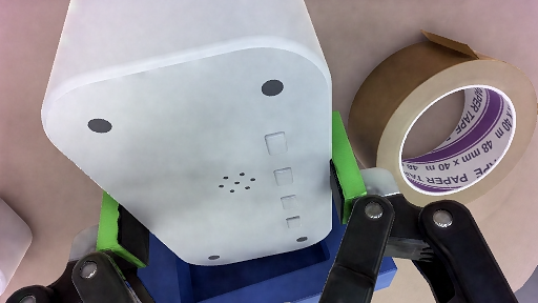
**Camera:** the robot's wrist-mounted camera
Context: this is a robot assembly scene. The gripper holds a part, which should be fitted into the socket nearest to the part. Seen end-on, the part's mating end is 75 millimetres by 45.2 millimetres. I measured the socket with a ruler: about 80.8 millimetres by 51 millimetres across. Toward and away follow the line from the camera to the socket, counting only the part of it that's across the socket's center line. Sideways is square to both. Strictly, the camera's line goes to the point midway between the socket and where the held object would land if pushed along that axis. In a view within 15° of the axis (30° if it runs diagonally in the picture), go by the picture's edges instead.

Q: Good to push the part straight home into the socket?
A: No. Roll the part 6.6° counterclockwise, as seen from its back end. Shift the part 9.8 mm left and 5.8 mm to the near side. Then push it straight in.
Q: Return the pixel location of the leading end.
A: [256, 218]
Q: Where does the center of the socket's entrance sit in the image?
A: [246, 237]
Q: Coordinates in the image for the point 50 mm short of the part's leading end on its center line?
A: [237, 173]
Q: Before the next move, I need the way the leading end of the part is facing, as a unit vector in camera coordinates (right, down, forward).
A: [0.14, 0.55, 0.82]
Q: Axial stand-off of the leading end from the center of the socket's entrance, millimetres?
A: 4.2 mm
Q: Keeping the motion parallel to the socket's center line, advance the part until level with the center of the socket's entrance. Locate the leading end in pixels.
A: [258, 221]
